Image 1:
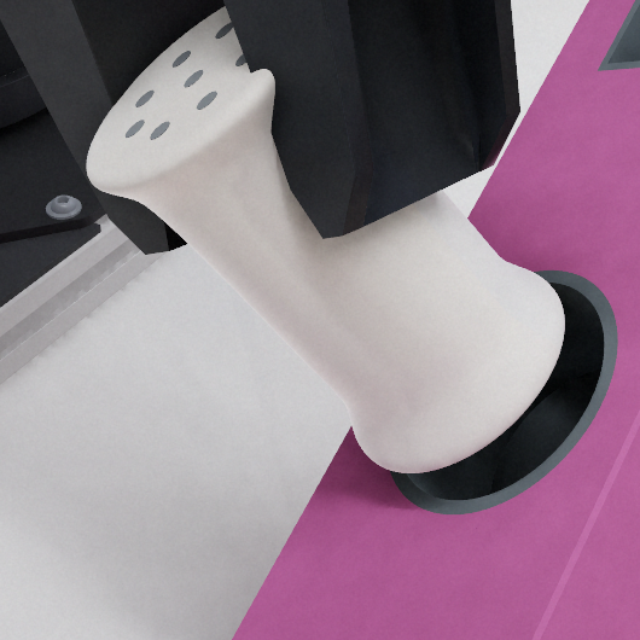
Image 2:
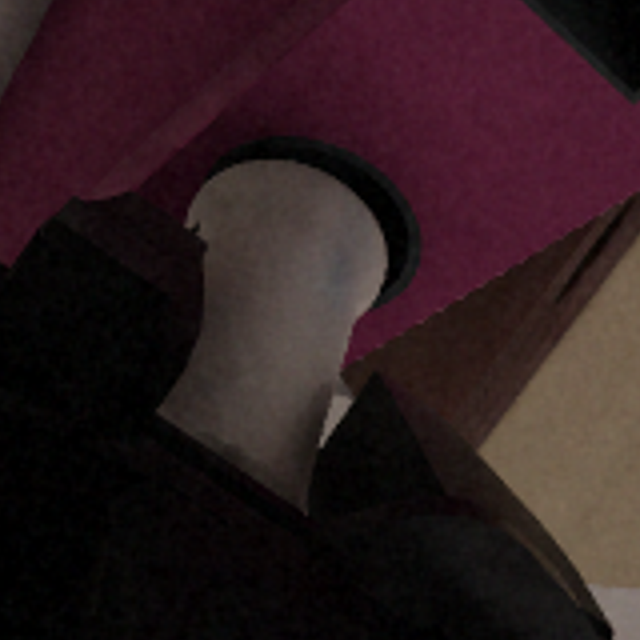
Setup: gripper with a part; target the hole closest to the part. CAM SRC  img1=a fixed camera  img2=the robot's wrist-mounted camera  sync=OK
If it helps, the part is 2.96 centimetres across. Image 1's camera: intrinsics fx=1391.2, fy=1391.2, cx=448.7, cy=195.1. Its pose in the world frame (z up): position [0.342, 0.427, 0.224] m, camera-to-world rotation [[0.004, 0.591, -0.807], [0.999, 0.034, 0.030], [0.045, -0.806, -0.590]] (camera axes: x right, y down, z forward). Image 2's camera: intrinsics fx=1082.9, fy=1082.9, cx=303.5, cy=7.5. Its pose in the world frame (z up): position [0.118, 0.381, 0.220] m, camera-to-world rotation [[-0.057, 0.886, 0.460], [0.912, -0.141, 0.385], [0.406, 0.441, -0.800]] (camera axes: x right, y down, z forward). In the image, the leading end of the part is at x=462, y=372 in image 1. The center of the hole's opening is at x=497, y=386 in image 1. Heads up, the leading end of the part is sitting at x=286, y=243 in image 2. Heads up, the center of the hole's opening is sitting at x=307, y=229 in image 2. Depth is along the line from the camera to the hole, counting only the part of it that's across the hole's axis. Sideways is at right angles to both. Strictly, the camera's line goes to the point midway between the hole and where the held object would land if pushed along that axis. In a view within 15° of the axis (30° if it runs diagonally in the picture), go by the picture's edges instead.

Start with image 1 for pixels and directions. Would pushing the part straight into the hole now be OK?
Not yet. Swing the part's tail end 5° toward the bottom of the picture and 3° nearer to the camera, pivoting on its leading end. Move the part 0.0016 m toward the top of the picture and 0.0014 m nearer to the camera. Then slide it straight in.
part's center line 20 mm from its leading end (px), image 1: x=362, y=263
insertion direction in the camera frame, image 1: [0.60, 0.60, 0.53]
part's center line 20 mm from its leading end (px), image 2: x=249, y=339
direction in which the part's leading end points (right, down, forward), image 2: [0.22, -0.42, 0.88]
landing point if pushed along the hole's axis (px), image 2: x=294, y=224
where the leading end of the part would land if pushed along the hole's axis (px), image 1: x=482, y=391

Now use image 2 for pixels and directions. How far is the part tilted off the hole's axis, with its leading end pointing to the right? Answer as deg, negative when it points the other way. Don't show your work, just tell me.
-1
